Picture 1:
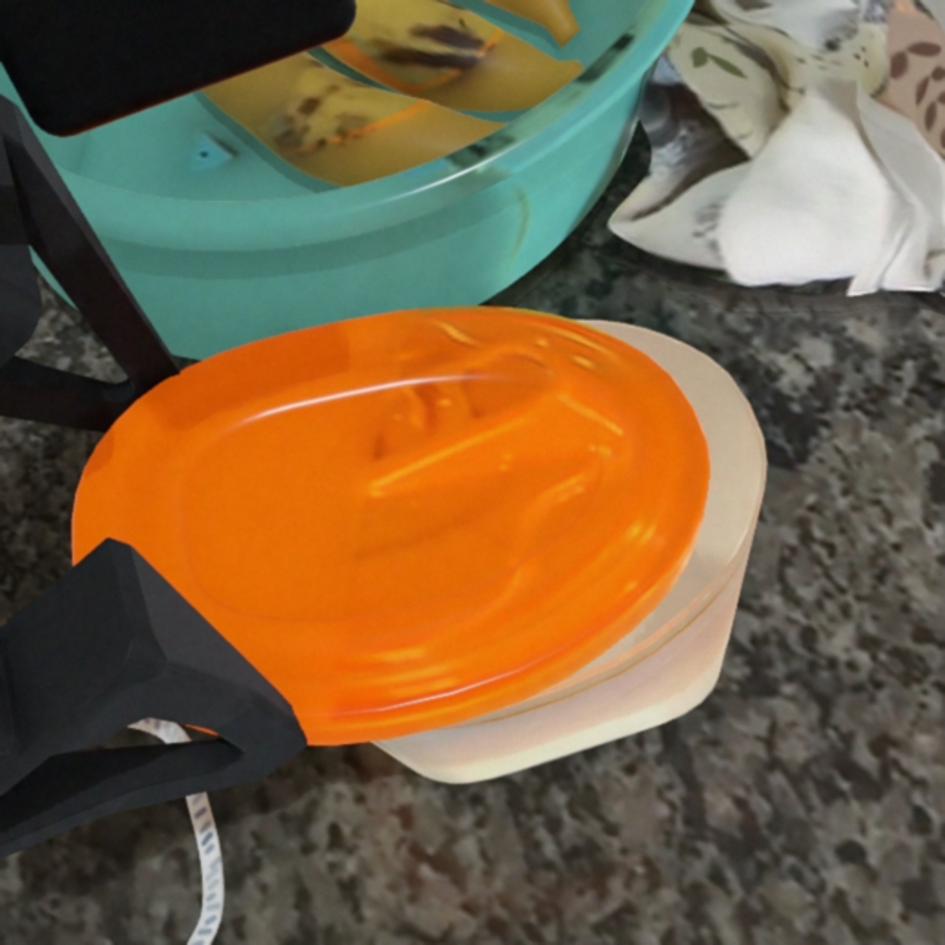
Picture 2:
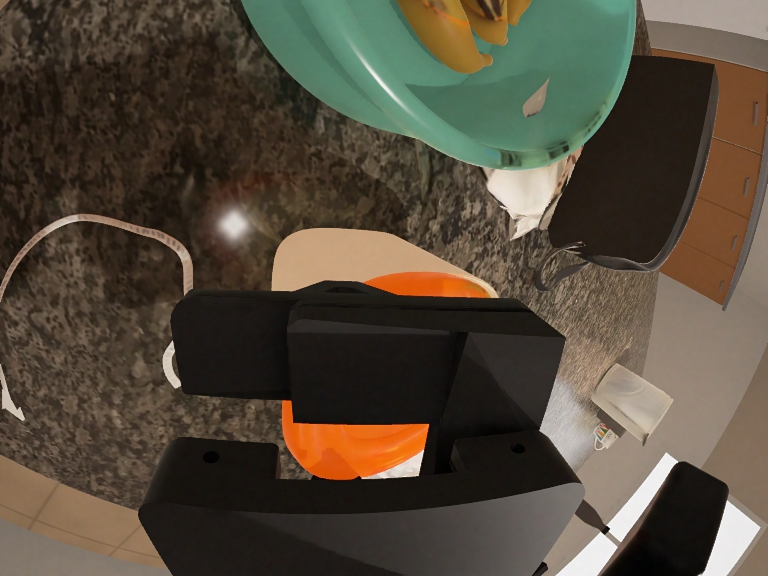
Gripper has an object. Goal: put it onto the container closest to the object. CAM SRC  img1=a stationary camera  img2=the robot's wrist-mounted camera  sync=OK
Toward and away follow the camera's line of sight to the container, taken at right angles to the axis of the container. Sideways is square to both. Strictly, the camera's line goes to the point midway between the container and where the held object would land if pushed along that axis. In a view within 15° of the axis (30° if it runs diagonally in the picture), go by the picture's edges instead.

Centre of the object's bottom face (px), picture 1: (399, 512)
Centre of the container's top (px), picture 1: (494, 502)
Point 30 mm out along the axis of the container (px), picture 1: (473, 436)
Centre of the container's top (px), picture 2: (422, 350)
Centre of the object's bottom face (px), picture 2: (406, 374)
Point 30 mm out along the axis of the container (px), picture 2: (459, 384)
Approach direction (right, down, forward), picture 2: [-0.51, -0.43, 0.74]
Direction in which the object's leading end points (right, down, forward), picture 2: [-0.66, -0.30, 0.69]
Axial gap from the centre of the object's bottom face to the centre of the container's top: 13.9 mm
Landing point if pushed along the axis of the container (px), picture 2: (391, 358)
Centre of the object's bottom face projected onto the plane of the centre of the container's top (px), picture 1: (412, 539)

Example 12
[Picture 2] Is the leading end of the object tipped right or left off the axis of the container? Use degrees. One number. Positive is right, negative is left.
-12

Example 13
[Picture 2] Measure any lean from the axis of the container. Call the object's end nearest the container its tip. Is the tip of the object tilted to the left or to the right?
The tip is tilted to the left.

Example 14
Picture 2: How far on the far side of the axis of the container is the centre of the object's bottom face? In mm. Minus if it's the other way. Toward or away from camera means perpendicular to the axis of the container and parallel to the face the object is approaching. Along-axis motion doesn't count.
-14.0

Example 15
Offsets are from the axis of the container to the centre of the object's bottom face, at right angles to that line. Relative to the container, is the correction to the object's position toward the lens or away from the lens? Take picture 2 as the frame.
Away from the lens

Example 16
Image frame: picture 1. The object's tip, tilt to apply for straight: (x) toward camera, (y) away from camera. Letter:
y
